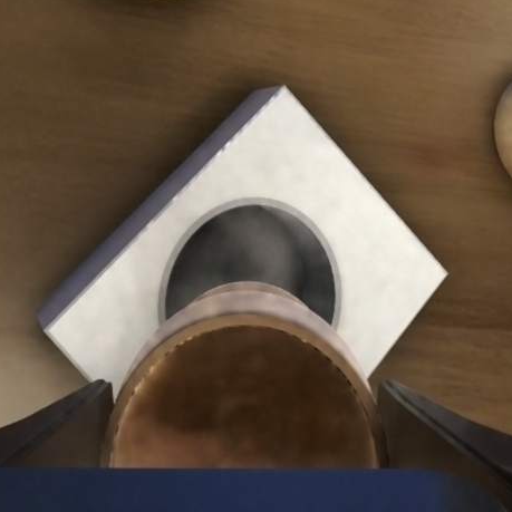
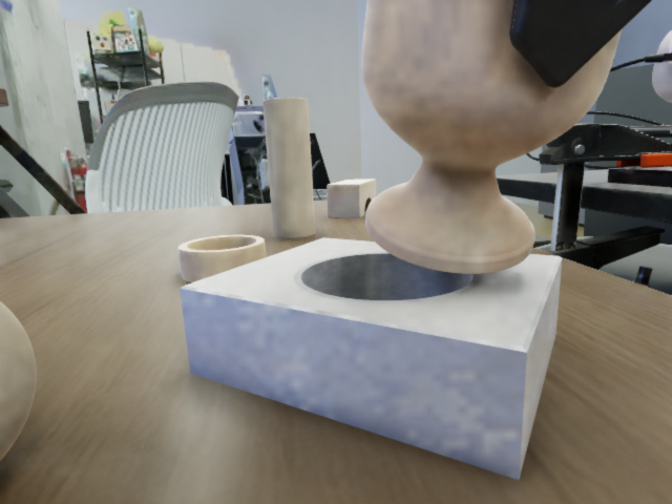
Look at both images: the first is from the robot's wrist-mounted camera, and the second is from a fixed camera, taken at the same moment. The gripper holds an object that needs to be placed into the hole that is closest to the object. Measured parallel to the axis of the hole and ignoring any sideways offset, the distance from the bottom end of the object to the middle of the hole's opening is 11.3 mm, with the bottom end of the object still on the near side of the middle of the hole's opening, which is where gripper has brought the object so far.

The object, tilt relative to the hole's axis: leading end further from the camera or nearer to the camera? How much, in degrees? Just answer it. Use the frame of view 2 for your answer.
further, 17.8 degrees
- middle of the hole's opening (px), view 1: [253, 299]
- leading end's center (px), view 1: [246, 378]
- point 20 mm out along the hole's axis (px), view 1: [282, 314]
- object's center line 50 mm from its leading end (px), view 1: [244, 455]
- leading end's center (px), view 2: [446, 229]
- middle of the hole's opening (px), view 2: [384, 272]
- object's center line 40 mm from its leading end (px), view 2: [477, 59]
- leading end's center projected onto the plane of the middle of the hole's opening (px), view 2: [445, 271]
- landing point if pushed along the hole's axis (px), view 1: [231, 365]
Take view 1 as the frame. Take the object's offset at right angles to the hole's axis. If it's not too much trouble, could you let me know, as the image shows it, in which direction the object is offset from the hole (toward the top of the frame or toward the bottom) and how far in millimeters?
Toward the bottom of the frame, 14.6 mm
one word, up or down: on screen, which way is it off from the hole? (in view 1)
down
